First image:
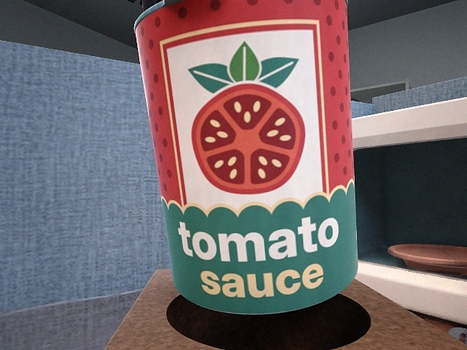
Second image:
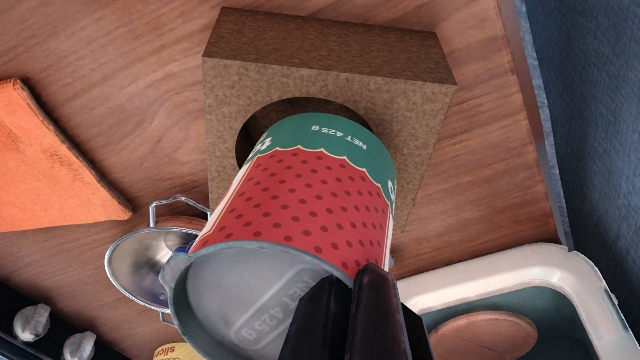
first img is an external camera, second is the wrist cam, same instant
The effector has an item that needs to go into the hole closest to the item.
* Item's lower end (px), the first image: [262, 263]
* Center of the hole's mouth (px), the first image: [264, 306]
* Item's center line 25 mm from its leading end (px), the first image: [255, 195]
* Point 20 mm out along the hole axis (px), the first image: [264, 246]
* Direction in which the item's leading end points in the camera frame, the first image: [0.11, 0.98, 0.16]
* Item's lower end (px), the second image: [322, 178]
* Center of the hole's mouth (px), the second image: [306, 157]
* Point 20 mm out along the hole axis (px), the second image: [305, 187]
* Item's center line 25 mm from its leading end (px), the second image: [311, 212]
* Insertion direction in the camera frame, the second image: [0.00, -0.68, 0.74]
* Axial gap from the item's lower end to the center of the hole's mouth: 12.8 mm
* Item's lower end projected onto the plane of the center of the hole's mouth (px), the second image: [322, 159]
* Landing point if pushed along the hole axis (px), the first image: [262, 299]

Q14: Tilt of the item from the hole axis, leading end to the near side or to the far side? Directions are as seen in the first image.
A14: Far side

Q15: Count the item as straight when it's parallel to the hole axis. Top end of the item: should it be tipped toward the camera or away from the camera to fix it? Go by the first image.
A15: away

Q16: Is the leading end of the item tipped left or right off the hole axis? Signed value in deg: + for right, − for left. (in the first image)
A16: 5

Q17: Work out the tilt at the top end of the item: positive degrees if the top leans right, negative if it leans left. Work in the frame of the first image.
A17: -5°

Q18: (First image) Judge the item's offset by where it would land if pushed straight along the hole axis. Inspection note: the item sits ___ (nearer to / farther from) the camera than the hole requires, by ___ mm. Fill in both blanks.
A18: Farther from, 7.3 mm

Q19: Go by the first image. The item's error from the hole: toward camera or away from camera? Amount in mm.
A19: Away from camera, 7.3 mm.

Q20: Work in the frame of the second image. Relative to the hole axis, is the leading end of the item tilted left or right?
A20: Right
